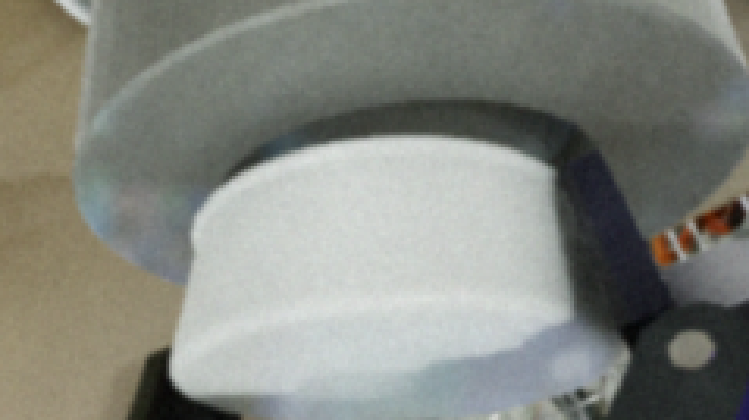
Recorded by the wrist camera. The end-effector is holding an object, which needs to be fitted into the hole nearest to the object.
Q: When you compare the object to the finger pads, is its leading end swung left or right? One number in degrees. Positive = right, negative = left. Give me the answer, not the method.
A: 10
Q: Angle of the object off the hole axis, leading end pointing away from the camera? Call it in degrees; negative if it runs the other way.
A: 1
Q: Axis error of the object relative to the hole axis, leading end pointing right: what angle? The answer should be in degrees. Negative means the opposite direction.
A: 1
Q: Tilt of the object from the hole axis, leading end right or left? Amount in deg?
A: Right, 1°
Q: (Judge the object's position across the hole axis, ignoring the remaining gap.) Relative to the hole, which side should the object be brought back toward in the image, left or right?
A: Right
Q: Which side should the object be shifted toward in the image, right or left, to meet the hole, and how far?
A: Right, 4.8 mm
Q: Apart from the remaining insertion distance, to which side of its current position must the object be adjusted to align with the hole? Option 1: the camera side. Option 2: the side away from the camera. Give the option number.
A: 2
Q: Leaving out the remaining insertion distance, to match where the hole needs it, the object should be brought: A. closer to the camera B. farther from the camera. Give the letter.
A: B
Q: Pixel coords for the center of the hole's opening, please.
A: (407, 210)
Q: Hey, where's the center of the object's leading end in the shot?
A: (383, 228)
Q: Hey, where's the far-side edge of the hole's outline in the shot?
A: (412, 277)
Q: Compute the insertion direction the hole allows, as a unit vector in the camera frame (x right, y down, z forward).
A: [-0.06, -0.90, 0.43]
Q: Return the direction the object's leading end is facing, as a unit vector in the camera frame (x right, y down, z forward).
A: [-0.04, -0.89, 0.45]
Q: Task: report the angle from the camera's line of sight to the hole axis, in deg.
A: 64°
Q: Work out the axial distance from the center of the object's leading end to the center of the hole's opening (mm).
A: 5.0 mm
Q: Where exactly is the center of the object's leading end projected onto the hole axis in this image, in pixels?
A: (410, 234)
